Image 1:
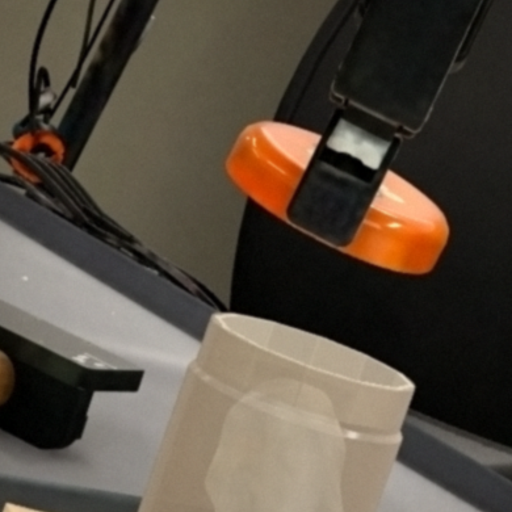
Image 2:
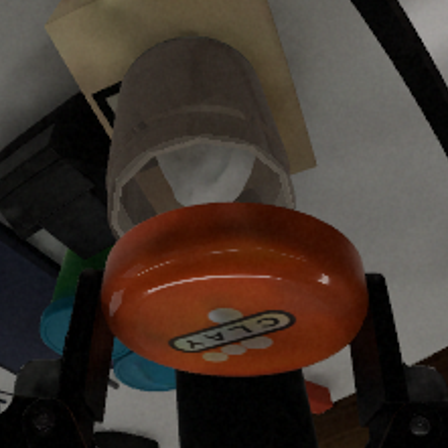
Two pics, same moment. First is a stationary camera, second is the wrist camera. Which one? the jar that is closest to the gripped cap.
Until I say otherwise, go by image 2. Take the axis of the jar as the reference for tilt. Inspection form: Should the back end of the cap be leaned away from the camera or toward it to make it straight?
The back end should be leaned 8° toward the camera.

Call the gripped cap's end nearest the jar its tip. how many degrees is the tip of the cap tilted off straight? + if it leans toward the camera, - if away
+8°

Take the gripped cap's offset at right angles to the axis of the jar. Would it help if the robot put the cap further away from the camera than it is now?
Yes

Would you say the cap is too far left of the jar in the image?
No

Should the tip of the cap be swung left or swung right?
It should be swung left.

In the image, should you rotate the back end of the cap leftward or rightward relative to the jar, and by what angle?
Rightward, 8°

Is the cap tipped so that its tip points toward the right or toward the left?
Its tip points toward the right.
